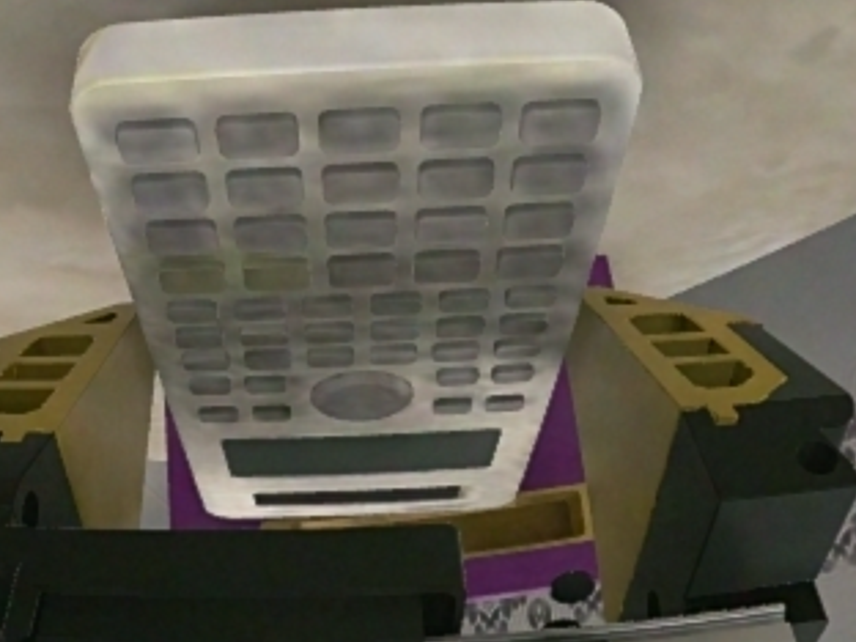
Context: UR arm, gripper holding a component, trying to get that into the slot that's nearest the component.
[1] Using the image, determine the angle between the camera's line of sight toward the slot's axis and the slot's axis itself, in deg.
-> 9

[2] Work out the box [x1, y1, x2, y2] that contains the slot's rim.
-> [288, 488, 586, 572]

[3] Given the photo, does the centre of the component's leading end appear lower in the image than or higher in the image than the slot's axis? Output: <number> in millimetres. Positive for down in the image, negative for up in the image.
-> -9.5

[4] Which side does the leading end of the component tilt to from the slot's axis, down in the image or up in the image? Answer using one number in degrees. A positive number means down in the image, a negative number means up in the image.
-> 11

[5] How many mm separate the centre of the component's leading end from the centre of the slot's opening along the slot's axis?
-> Unclear when looking along the axis: about 3 to 32 mm. A side view would settle it.

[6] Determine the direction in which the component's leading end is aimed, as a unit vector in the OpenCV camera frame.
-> [0.12, 0.60, 0.79]

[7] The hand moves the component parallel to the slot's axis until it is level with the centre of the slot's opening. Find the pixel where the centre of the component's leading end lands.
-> (360, 502)

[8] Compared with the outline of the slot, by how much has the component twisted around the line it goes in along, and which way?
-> Clockwise, 4°.

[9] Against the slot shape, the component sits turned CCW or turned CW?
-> CW

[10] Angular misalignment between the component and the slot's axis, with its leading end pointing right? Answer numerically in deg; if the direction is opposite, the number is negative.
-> -1

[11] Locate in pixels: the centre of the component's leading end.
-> (360, 494)

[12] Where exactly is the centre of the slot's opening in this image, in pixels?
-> (438, 532)
